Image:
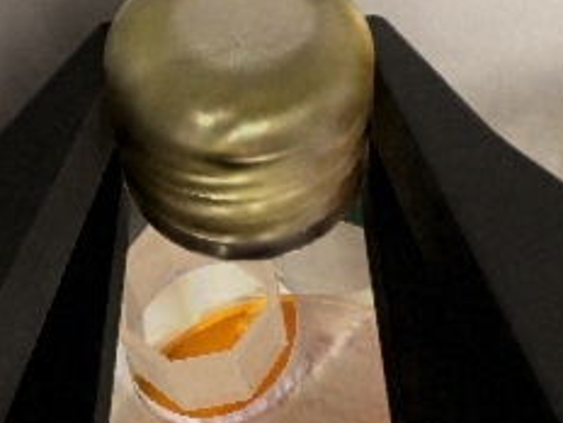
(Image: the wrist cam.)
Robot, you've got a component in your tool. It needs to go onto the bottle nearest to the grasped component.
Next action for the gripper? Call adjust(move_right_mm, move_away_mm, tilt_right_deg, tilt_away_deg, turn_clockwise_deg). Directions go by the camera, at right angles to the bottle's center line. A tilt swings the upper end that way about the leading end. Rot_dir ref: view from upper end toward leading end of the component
adjust(-10.7, 0.1, -6, 2, 0)
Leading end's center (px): (245, 142)
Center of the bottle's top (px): (194, 282)
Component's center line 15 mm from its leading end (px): (243, 66)
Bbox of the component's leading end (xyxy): [120, 41, 369, 261]
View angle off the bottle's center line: 26°
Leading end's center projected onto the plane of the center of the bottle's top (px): (270, 257)
